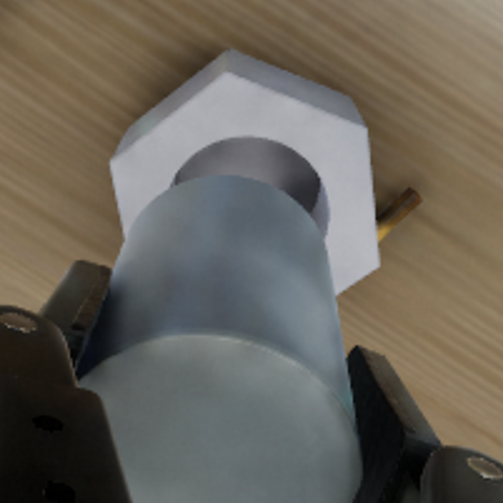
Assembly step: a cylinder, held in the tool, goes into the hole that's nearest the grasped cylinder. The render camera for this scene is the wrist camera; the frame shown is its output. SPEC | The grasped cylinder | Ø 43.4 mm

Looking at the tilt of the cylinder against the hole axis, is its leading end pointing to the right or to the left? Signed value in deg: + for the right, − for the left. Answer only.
1
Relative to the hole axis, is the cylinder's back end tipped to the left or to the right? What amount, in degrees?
left, 1 deg
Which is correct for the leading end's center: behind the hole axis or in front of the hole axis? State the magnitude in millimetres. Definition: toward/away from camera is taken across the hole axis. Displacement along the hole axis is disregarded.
in front, 11.7 mm
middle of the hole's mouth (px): (246, 216)
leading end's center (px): (224, 272)
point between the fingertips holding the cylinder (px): (214, 359)
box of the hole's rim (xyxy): [164, 136, 329, 290]
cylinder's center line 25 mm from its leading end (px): (218, 334)
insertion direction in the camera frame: [0.03, -0.33, 0.94]
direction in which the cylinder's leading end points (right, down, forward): [0.05, -0.35, 0.93]
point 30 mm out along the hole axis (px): (246, 258)
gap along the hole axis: 64.8 mm
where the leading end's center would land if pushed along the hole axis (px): (231, 176)
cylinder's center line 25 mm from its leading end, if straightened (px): (220, 331)
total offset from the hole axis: 12.7 mm
